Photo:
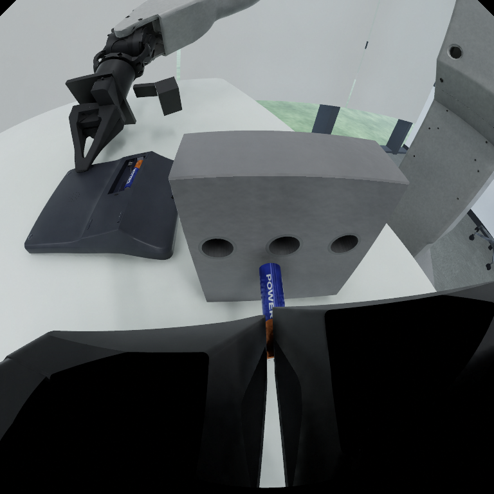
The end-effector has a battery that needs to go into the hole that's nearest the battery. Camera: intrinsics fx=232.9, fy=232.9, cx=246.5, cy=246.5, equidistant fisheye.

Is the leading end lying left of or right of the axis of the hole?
Left
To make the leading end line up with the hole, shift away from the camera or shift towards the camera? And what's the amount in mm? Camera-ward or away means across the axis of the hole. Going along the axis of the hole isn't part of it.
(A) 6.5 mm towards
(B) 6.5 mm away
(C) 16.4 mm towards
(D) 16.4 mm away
A
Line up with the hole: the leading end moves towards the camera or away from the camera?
Towards
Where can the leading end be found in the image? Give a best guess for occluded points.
(269, 267)
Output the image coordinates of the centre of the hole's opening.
(284, 246)
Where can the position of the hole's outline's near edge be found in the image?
(283, 236)
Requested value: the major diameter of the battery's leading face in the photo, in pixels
21
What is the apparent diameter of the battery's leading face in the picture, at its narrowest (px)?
11
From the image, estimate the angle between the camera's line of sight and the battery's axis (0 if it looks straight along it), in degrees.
59
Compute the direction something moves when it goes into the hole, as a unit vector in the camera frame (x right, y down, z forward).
[-0.05, -0.80, 0.59]
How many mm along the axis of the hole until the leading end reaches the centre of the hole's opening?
6.3 mm
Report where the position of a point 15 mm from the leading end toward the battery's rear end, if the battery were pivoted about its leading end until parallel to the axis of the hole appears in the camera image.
(272, 295)
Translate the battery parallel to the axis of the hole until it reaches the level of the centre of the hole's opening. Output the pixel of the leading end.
(268, 256)
